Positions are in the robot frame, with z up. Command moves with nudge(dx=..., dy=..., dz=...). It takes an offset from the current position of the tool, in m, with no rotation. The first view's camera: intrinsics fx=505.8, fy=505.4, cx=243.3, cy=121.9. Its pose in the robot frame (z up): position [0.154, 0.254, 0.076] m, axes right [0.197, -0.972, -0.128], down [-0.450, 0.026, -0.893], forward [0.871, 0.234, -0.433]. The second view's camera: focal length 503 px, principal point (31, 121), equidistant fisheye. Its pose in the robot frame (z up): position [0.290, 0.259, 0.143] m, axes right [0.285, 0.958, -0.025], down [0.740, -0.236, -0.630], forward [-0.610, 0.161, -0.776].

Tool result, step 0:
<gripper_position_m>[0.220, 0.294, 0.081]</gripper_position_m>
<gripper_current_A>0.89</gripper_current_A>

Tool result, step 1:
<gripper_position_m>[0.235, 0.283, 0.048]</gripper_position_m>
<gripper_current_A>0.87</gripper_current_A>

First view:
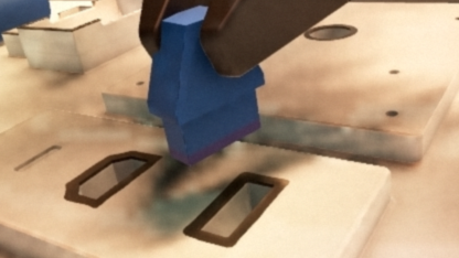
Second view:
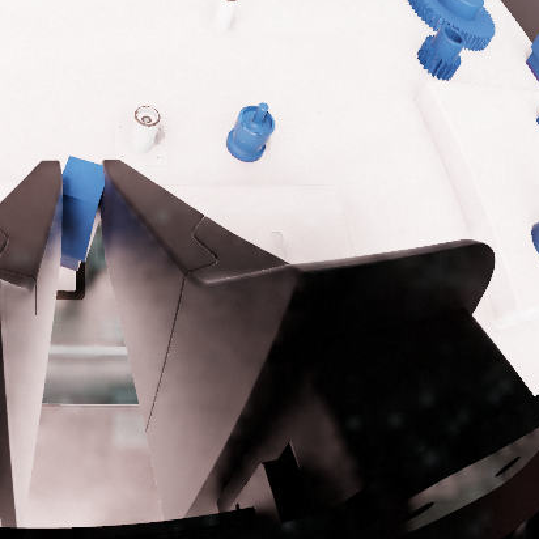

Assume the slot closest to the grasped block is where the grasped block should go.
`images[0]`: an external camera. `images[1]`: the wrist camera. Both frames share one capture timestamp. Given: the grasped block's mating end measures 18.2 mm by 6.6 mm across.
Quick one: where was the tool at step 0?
[0.220, 0.294, 0.081]

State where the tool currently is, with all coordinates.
[0.235, 0.283, 0.048]

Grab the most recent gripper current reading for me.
0.87 A

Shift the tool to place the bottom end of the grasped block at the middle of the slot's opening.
nudge(dx=-0.001, dy=-0.003, dz=-0.015)
